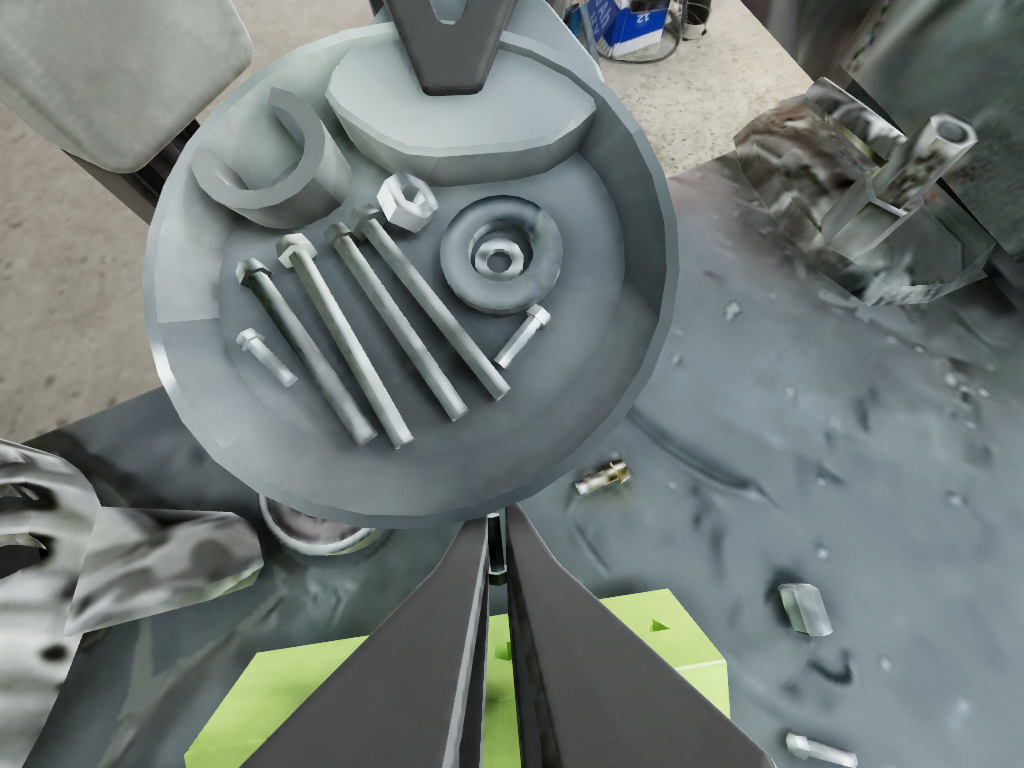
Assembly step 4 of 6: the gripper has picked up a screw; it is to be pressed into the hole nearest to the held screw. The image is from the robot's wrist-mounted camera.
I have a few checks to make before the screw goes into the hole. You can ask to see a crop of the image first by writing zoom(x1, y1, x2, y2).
zoom(390, 480, 600, 690)
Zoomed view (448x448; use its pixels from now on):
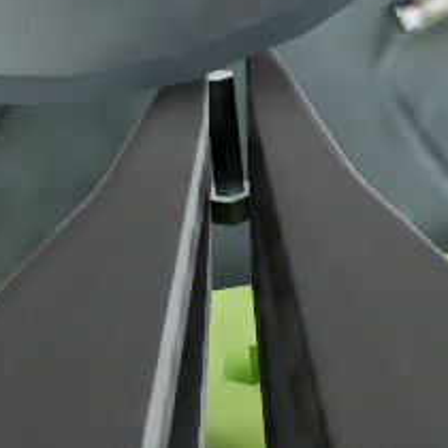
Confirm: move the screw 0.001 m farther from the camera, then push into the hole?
Not yet. Tilt the screw's rear end 5° closer to the camera, pivoting on its leading end. Then make that move, and slide it straight in.
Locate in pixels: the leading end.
[232, 215]
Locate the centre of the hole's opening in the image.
[250, 364]
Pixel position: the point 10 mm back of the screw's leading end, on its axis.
[223, 130]
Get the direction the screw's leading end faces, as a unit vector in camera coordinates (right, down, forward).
[0.10, 0.99, 0.00]
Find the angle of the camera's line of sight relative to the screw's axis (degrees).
66
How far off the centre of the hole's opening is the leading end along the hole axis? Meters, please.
0.019 m
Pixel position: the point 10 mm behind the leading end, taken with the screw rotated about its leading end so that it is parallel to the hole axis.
[222, 134]
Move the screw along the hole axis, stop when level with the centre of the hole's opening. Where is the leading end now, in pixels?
[250, 369]
